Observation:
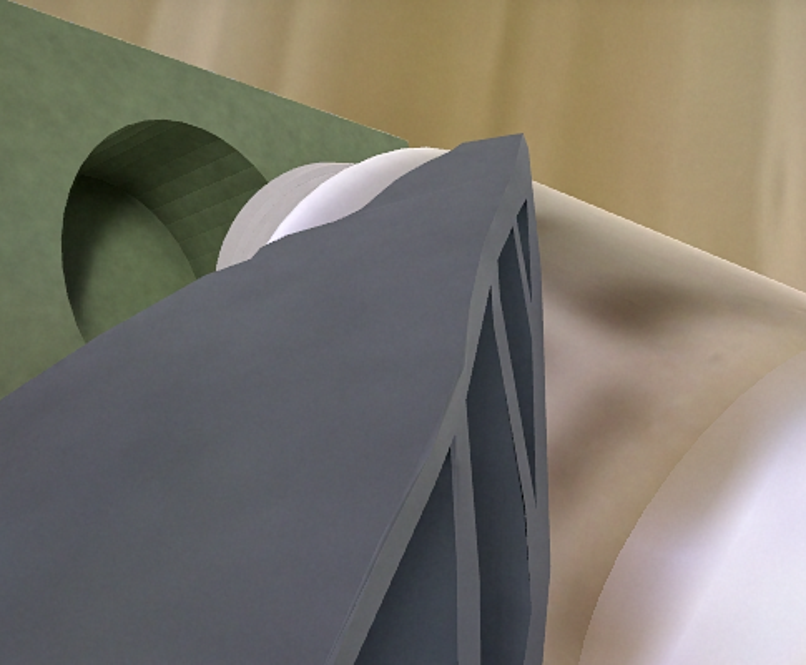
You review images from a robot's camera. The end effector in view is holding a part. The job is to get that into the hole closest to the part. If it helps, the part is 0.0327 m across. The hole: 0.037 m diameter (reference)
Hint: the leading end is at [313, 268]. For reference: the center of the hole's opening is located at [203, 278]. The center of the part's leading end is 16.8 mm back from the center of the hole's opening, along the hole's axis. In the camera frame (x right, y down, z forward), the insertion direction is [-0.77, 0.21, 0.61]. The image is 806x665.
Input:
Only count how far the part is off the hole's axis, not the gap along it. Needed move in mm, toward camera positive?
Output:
-1.6 mm

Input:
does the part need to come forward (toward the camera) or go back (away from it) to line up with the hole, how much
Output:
back, 1.6 mm

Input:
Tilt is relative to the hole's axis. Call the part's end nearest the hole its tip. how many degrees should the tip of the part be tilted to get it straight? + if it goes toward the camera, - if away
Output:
+26°

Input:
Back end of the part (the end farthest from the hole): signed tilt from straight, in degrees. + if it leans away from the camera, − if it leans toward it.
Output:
-26°

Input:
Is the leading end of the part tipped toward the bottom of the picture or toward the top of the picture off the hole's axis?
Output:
up

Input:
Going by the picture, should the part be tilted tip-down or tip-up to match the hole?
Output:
tip-down
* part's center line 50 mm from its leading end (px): [703, 529]
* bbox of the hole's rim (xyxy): [62, 120, 314, 442]
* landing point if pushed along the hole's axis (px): [201, 304]
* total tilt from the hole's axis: 38°
